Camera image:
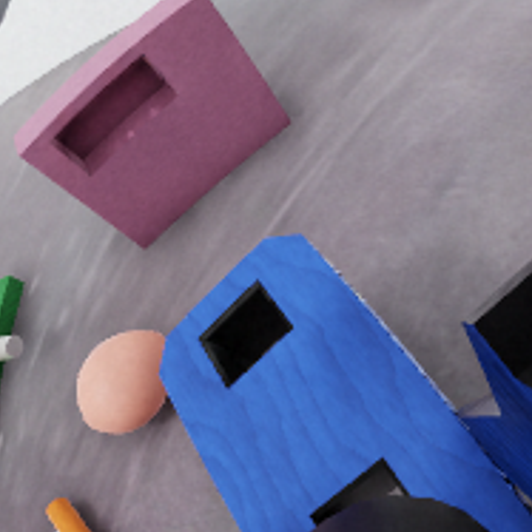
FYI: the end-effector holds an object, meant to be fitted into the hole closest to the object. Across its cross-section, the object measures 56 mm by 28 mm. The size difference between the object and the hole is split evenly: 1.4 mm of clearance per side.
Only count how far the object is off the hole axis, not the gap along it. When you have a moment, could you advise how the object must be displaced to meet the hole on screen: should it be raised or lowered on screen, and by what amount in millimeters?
Raised, 9.3 mm
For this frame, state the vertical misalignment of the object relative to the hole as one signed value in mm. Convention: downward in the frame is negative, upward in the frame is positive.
-9.3 mm
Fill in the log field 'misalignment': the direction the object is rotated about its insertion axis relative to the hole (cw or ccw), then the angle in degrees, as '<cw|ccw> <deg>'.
ccw 5
